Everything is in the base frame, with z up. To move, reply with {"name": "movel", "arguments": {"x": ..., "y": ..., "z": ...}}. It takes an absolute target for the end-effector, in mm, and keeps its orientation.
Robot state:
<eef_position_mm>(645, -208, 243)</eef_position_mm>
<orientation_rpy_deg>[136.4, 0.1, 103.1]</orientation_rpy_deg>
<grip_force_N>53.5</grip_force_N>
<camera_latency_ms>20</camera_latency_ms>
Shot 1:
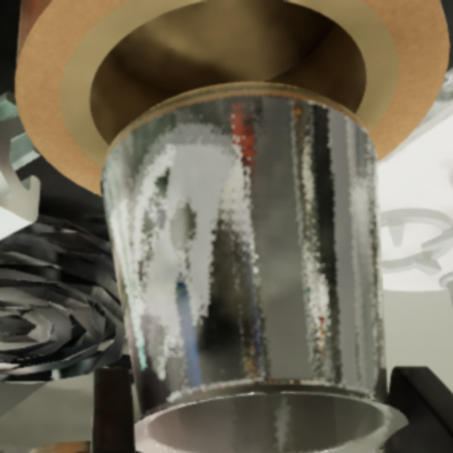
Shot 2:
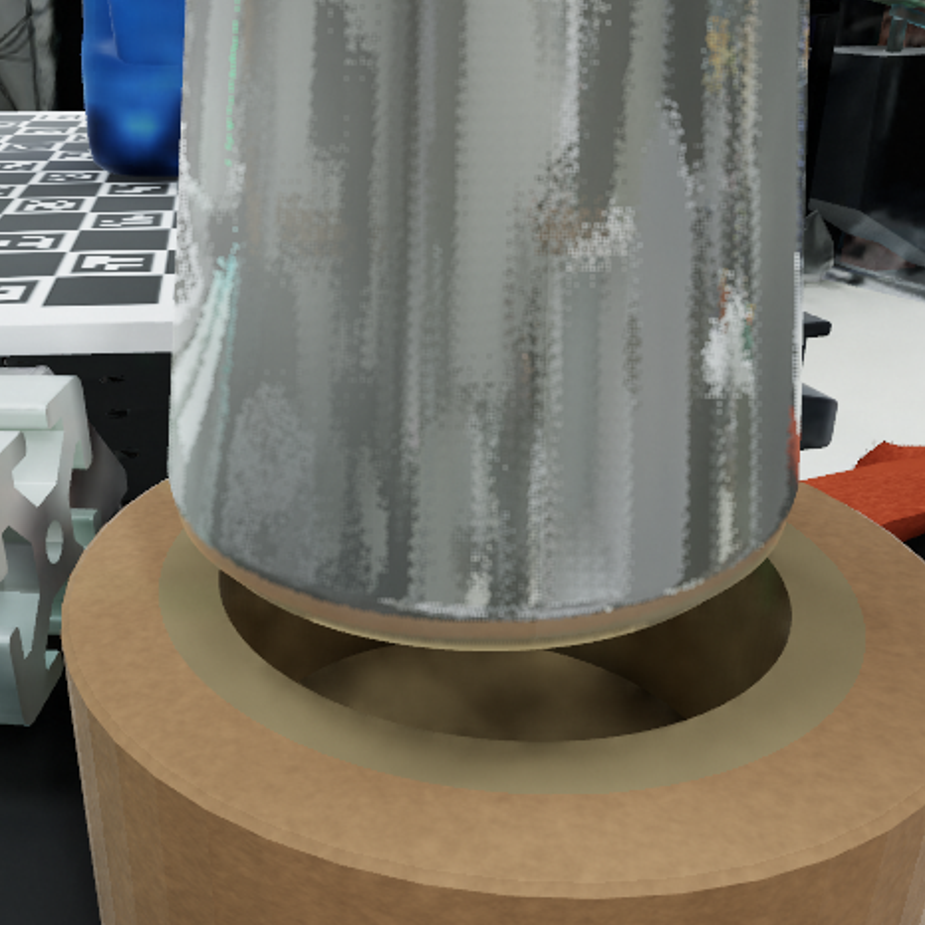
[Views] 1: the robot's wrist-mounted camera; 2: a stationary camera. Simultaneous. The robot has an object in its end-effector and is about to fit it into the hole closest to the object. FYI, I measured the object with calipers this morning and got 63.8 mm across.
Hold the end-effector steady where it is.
{"name": "movel", "arguments": {"x": 645, "y": -208, "z": 243}}
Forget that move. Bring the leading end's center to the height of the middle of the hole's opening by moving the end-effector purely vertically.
{"name": "movel", "arguments": {"x": 645, "y": -208, "z": 232}}
